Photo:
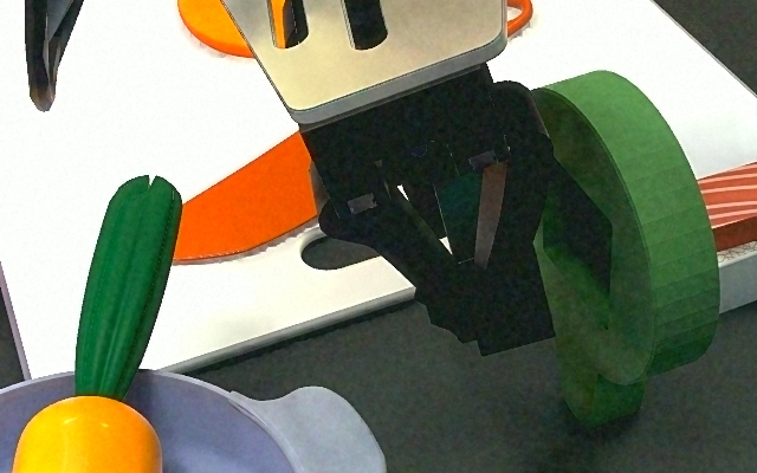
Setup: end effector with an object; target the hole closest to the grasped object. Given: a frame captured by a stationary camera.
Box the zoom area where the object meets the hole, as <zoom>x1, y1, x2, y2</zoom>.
<zoom>370, 90, 720, 440</zoom>
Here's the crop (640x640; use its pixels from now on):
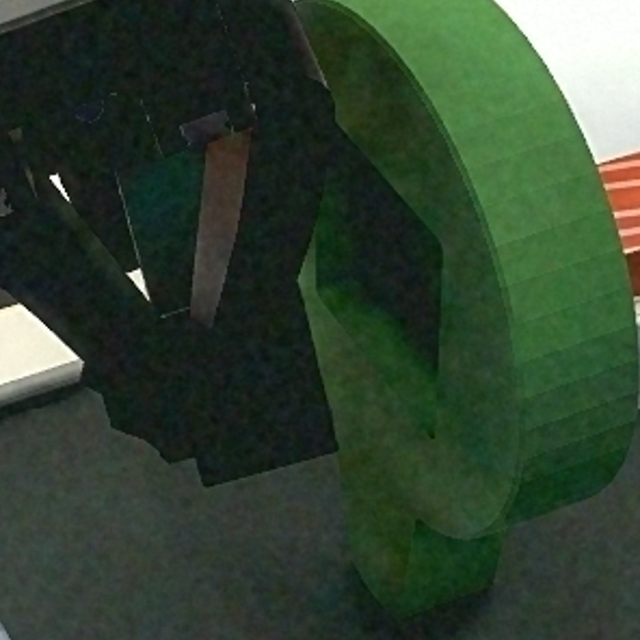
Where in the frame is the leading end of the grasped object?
(293, 285)
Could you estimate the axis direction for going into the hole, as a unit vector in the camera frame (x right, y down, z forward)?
[0.92, -0.29, 0.25]
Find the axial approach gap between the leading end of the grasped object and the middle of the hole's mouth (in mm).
12 mm
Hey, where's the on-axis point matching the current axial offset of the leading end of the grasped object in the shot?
(303, 294)
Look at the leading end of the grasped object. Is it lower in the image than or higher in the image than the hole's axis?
higher
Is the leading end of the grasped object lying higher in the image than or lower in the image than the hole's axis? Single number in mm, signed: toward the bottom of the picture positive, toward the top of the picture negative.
-2
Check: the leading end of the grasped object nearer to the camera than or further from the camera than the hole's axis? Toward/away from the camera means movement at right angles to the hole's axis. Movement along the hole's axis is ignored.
further
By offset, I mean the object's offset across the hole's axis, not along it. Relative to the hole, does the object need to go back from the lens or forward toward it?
Forward toward the lens, 3 mm.
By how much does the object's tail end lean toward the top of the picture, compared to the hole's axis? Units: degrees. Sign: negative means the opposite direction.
3
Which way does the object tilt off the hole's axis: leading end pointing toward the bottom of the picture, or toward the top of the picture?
down
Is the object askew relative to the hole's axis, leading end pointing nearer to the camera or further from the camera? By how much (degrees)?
nearer, 18°
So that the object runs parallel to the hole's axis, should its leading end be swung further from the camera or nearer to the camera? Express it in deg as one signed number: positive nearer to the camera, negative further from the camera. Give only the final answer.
-18
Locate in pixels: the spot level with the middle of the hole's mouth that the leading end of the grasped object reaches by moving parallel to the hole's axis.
(364, 261)
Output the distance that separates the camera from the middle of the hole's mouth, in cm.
39.2 cm
